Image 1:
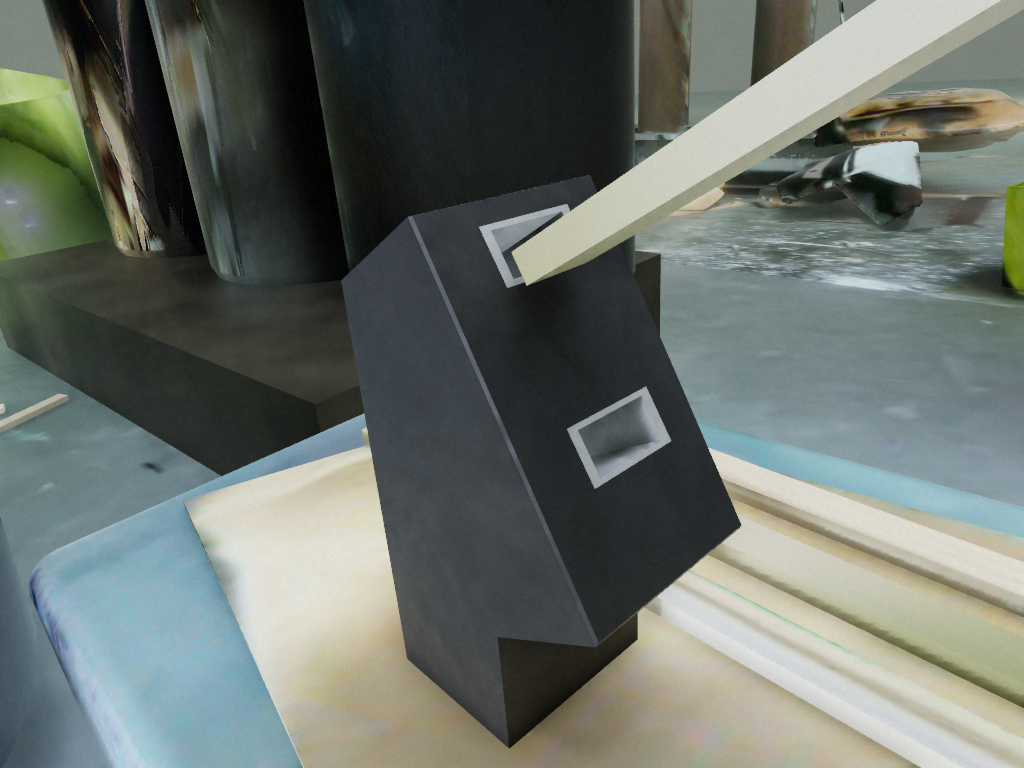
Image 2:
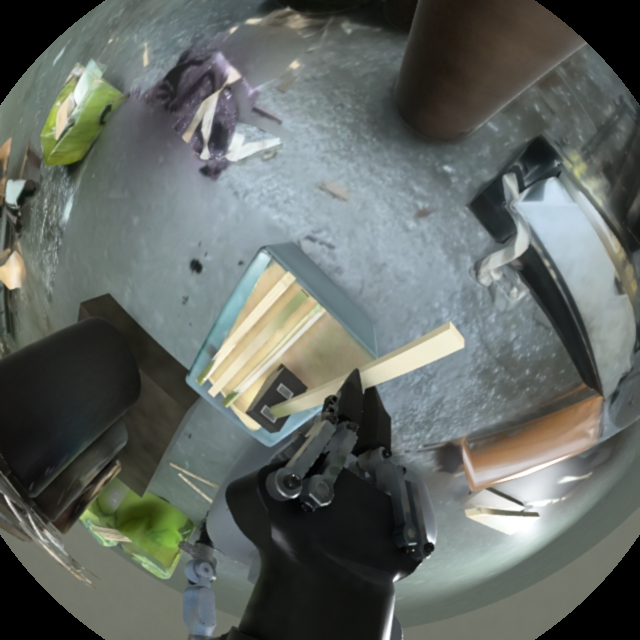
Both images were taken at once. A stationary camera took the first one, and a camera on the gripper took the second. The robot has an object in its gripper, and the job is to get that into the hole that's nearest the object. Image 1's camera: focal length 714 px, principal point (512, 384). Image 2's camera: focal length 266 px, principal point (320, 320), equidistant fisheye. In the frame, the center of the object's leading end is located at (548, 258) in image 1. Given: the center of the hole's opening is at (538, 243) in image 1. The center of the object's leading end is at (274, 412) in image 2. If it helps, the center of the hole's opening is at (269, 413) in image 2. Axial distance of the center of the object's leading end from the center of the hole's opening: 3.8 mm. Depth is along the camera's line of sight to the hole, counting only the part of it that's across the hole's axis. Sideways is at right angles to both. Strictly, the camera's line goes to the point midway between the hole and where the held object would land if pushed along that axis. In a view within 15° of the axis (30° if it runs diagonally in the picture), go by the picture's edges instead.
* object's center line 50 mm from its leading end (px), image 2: (292, 406)
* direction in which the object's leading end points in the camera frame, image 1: [-0.55, 0.23, 0.80]
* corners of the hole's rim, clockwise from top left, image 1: (490, 230), (562, 210), (582, 256), (512, 279)
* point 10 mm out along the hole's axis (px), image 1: (573, 220)
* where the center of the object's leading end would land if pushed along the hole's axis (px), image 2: (272, 413)

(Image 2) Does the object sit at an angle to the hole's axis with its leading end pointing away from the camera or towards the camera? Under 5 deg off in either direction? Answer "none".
none

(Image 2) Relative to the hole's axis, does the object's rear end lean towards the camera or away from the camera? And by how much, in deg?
0 deg
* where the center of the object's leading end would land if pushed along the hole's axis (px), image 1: (535, 266)
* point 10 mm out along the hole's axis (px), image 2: (272, 412)

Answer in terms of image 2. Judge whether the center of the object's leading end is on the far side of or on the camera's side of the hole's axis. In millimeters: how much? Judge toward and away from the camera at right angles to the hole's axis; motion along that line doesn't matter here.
far side, 4.6 mm

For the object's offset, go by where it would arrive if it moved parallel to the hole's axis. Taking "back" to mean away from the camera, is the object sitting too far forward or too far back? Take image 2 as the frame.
too far back

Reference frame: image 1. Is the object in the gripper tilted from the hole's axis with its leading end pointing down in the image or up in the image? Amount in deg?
0 deg
